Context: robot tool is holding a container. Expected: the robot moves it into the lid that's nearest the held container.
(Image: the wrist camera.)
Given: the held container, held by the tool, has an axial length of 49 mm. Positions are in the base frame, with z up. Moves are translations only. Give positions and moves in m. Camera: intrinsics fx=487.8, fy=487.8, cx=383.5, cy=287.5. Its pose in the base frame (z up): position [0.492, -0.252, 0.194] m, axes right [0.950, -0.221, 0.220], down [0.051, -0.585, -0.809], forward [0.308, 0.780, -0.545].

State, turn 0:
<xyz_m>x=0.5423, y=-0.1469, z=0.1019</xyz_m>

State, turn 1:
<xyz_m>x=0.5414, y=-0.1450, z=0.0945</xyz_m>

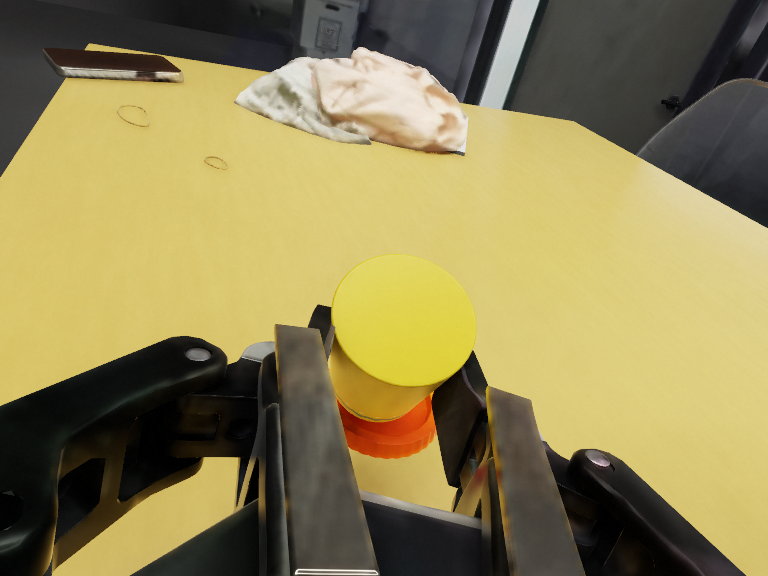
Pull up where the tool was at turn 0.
x=0.5423, y=-0.1469, z=0.1019
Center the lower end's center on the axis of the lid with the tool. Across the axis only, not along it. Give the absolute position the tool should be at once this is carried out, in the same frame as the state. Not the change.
x=0.5478, y=-0.1412, z=0.0945
